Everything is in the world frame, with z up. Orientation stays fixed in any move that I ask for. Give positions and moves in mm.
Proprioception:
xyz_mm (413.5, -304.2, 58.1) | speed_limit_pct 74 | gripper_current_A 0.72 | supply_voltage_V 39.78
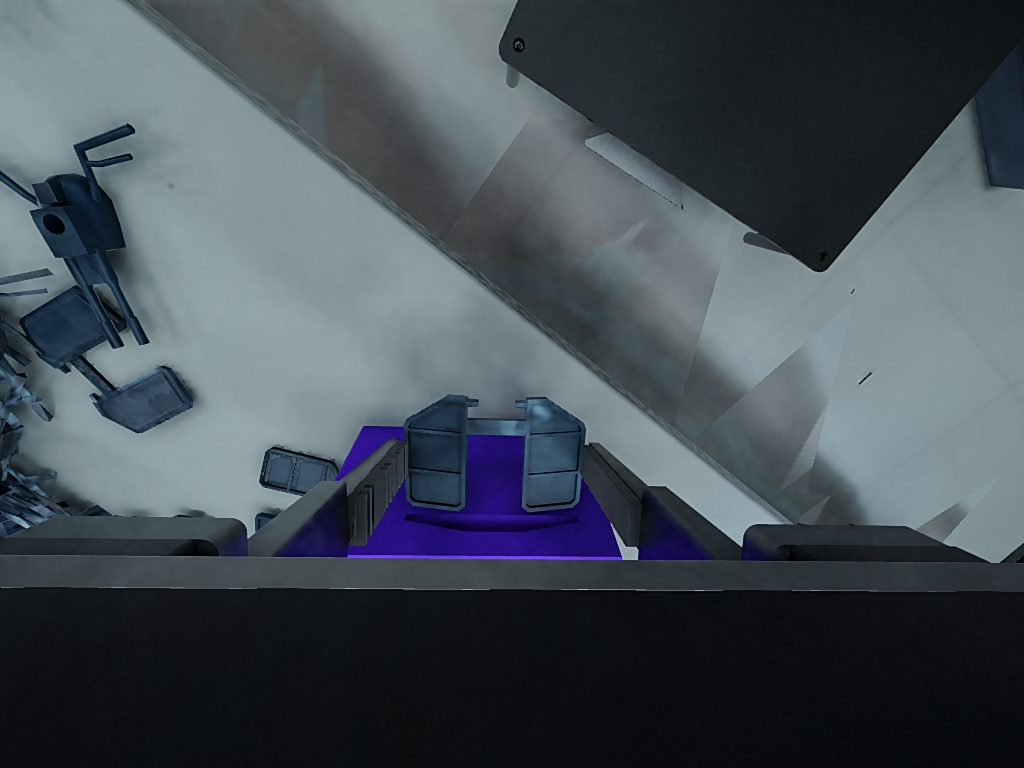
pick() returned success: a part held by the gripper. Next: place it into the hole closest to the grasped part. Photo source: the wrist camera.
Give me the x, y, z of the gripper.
(413.5, -304.2, 58.1)
